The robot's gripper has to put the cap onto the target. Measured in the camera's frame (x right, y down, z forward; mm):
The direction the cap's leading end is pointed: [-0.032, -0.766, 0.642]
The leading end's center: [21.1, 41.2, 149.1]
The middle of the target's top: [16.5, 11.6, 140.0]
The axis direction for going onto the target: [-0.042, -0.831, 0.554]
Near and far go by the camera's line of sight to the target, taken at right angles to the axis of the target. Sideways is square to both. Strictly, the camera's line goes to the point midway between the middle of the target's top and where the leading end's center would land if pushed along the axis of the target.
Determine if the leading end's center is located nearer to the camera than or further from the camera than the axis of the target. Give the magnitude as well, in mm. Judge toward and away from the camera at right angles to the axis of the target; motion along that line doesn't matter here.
Further, 24 mm

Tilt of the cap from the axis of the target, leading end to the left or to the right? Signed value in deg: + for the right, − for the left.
0

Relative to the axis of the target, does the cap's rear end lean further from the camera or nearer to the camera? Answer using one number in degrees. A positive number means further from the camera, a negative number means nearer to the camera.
-6
